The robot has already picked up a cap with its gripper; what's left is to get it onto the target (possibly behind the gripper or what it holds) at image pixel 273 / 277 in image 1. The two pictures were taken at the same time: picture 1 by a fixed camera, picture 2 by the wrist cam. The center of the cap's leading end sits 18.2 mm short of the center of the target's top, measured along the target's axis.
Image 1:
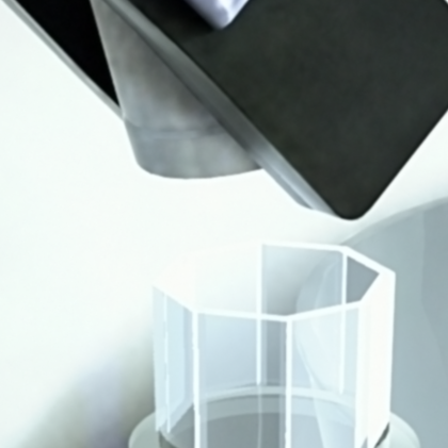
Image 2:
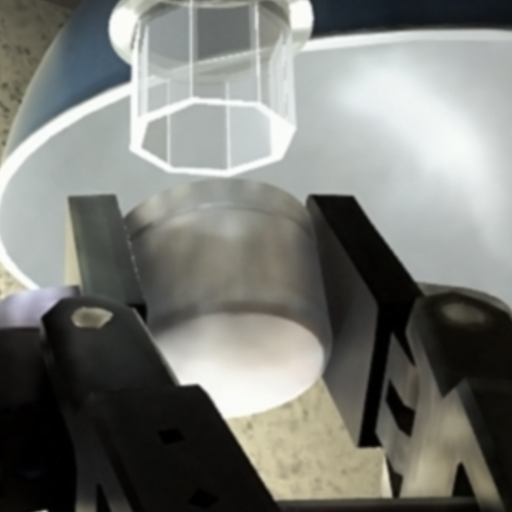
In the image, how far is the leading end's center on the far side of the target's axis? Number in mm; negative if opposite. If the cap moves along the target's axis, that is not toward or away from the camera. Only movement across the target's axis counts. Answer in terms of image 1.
0
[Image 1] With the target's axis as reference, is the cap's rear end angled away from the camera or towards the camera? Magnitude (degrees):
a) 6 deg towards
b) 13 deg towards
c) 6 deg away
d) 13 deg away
a
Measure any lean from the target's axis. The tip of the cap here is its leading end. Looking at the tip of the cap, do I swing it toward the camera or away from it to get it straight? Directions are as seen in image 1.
Toward
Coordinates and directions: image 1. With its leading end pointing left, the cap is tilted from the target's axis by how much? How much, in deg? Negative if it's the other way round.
-17
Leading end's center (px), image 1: x=278, y=111
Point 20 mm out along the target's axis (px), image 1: x=276, y=94
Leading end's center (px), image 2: x=209, y=246
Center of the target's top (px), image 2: x=210, y=139
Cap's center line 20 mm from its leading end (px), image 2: x=226, y=357
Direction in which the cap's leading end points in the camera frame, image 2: [-0.05, -0.78, 0.62]
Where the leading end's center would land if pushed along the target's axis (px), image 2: x=208, y=139
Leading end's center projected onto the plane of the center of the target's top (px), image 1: x=276, y=278
